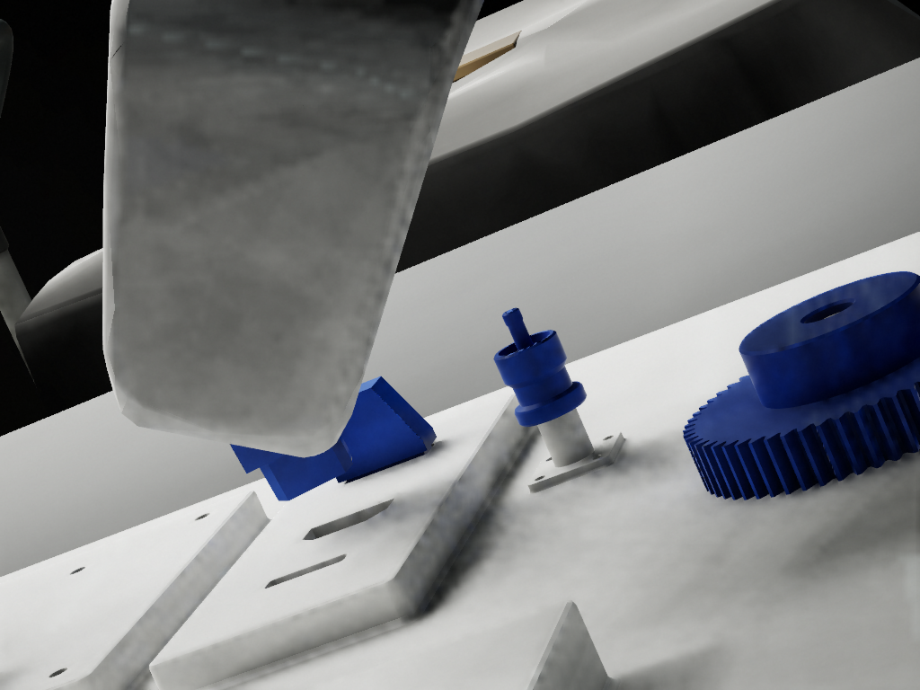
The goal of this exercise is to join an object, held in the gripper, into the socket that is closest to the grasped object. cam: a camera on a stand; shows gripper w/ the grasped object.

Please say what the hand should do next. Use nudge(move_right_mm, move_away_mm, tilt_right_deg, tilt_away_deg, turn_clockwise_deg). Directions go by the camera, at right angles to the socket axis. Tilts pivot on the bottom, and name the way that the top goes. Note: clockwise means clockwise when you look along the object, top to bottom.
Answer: nudge(2.4, -6.8, 4, 15, 0)

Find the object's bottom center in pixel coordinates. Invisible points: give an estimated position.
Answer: (314, 478)

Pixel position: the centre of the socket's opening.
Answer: (347, 520)

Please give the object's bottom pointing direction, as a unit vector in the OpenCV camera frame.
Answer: [0.42, 0.81, 0.41]

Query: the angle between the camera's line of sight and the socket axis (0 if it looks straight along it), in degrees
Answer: 78 degrees

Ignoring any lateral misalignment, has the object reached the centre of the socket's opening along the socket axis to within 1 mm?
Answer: No

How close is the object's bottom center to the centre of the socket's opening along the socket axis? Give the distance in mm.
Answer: 9 mm

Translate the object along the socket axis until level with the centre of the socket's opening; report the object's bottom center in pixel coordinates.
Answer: (333, 519)

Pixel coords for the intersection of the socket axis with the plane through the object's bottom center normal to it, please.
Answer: (328, 479)

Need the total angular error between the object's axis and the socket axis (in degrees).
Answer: 15 degrees

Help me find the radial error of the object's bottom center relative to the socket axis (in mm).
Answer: 7 mm
